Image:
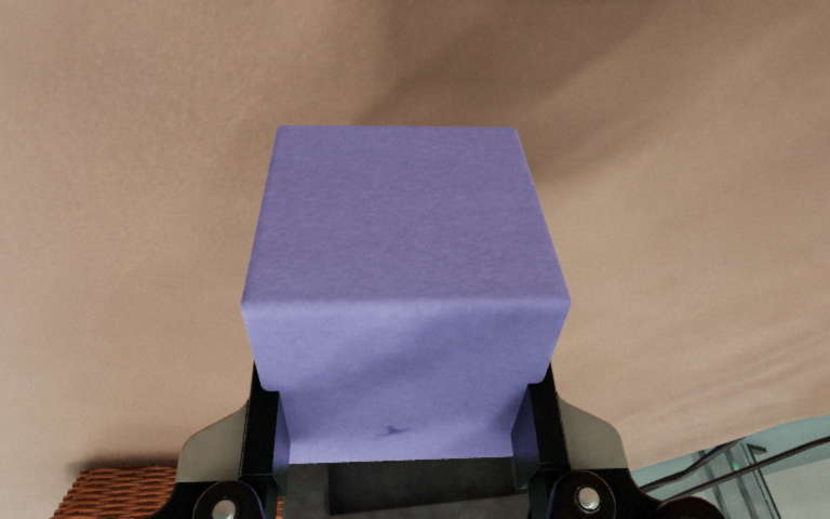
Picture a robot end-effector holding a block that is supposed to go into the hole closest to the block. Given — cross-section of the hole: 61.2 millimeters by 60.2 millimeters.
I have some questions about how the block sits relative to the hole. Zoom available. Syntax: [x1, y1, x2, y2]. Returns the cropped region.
[90, 79, 530, 519]
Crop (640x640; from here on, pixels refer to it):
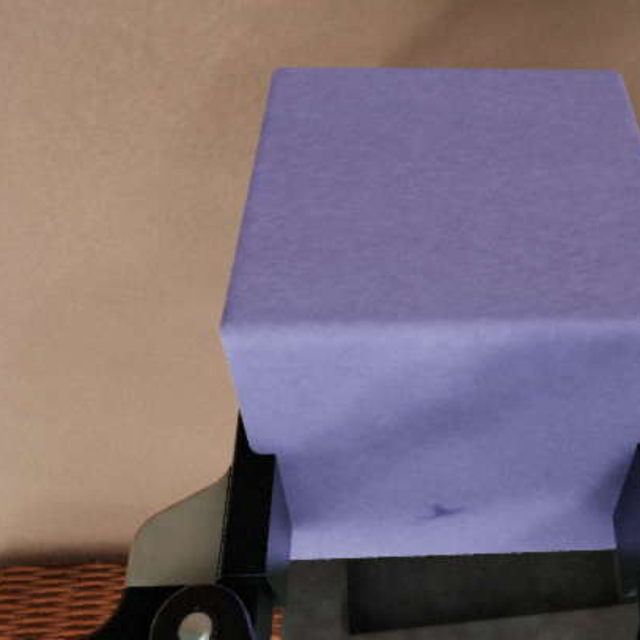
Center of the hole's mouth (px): (477, 475)
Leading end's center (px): (446, 416)
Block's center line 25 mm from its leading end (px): (449, 336)
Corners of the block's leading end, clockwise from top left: (307, 307), (574, 303), (621, 552), (278, 563)
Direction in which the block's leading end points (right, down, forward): [-0.04, 0.70, 0.71]
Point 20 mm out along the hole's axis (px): (481, 440)
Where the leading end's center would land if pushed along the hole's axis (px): (445, 460)
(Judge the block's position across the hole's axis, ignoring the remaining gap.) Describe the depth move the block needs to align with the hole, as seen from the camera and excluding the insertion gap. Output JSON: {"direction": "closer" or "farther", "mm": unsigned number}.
{"direction": "closer", "mm": 2.8}
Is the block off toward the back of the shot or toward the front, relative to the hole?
Toward the back
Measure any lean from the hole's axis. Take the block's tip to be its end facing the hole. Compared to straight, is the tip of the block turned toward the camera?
Yes
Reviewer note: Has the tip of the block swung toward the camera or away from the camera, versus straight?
The tip has swung 10° toward the camera.
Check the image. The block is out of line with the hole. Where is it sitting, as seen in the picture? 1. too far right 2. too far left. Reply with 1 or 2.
2
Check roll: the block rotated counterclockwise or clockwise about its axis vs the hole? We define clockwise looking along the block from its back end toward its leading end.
Clockwise
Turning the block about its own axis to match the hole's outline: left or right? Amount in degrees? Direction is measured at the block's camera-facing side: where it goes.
4 deg right
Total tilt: 10 deg
